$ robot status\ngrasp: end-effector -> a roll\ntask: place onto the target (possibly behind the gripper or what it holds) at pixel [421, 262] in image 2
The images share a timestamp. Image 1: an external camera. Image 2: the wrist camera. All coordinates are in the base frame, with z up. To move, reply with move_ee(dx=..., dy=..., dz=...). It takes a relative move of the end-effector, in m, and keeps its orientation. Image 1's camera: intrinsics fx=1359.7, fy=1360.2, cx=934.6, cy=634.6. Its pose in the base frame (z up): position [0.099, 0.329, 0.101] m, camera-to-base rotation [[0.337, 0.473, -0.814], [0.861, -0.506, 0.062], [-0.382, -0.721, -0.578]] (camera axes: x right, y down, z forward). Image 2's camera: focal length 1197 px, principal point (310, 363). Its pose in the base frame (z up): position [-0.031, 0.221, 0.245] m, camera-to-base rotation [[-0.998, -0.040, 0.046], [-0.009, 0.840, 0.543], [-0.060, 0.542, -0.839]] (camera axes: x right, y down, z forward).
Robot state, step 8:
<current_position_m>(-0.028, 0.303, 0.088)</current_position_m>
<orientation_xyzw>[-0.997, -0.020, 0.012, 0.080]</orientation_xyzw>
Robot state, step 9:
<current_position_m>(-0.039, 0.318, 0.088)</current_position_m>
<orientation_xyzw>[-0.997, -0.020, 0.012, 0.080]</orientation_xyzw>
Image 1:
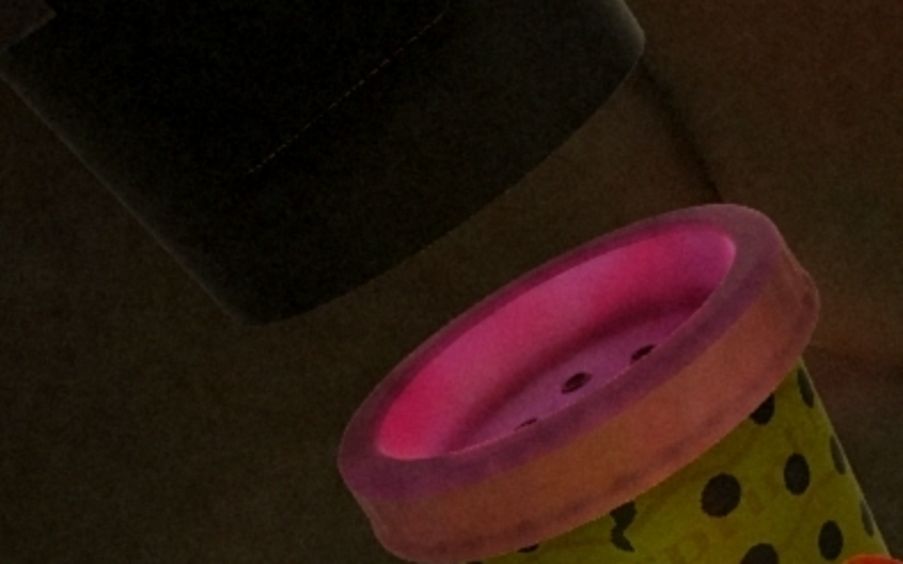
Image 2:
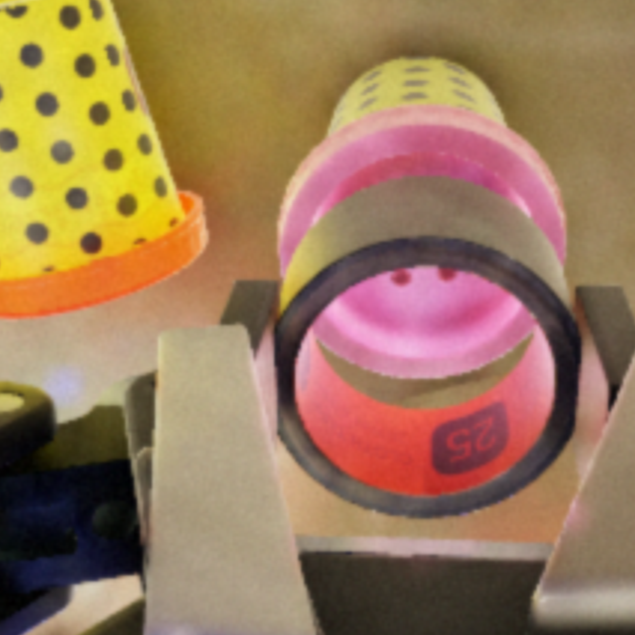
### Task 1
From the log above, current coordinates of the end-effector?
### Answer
(-0.039, 0.318, 0.088)
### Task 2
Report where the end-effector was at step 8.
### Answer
(-0.028, 0.303, 0.088)
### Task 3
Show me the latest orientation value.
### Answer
[-0.997, -0.020, 0.012, 0.080]
